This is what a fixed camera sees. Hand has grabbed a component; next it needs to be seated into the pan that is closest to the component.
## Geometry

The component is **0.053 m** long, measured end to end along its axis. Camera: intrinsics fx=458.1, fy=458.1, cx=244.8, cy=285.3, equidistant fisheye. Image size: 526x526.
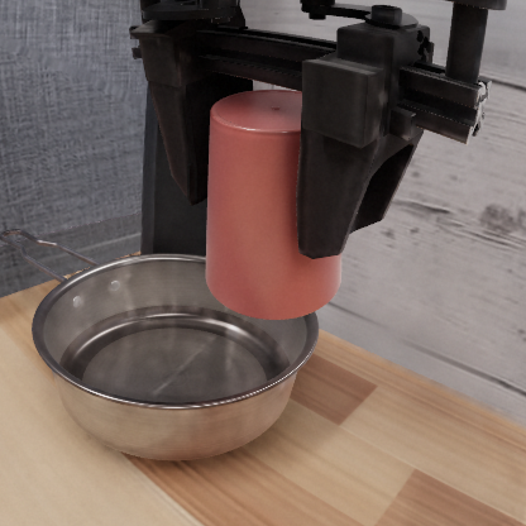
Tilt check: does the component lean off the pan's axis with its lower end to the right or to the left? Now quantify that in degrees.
Right, 6°

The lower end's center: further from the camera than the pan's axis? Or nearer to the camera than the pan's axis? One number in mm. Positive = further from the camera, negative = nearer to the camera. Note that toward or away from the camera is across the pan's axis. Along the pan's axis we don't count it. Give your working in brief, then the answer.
Lower end at (273, 271), pan at (174, 312)
Gap along the axis ≈ 19.6 mm
Pushed straight in, it lands at (267, 325)
Its miss has a component of 7.0 px nearer to the camera
Scale that way ≈ 1.55 px/mm
Offset = 7.0 / 1.55 = 4.5 mm
Final answer: -4.5

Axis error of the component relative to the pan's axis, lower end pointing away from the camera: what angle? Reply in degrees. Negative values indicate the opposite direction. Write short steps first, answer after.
If it were straight, the component would be seen about 65° from end-on
It's seen about 50° from end-on
Its tail end leans 65 - 50 = 15° nearer to the camera, so its lower end points further from the camera
Final answer: 15

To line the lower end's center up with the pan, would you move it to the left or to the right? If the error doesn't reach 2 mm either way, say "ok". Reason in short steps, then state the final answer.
Lower end at (273, 271), pan at (174, 312)
Gap along the axis ≈ 19.6 mm
Pushed straight in, it lands at (267, 325)
Its miss has a component of 93.2 px to the right
Scale that way ≈ 3.0 px/mm
Offset = 93.2 / 3.0 = 31.1 mm
Final answer: Left
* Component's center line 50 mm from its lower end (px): (275, 118)
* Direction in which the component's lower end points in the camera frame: [0.02, 0.75, 0.66]
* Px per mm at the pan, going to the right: 2.9
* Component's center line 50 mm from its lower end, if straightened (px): (291, 108)
